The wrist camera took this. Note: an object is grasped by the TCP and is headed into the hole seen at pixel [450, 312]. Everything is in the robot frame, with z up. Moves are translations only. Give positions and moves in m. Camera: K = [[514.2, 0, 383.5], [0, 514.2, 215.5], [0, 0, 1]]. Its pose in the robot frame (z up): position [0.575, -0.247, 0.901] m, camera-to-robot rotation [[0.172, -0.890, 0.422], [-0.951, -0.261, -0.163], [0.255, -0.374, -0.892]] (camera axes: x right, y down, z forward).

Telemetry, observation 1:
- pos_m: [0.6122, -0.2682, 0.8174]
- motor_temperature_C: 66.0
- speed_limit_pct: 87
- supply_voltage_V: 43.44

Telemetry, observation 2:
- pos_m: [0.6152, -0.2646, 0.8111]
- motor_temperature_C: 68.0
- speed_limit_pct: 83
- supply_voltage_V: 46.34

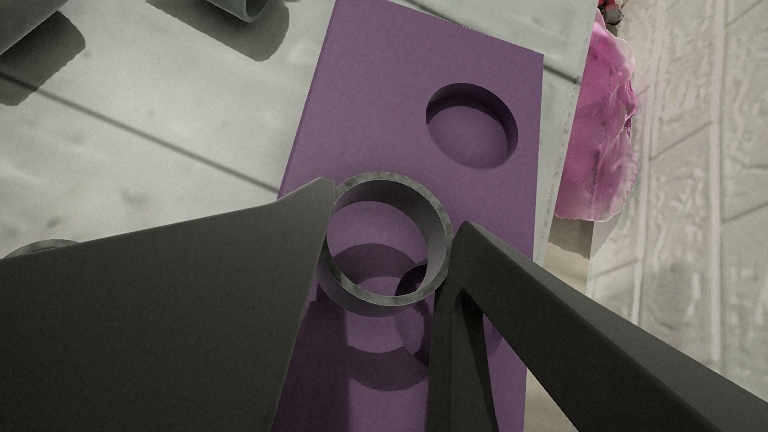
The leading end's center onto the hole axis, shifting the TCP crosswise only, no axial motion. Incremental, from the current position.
[-0.0049, -0.0227, 0.0000]
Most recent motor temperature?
68.0 C
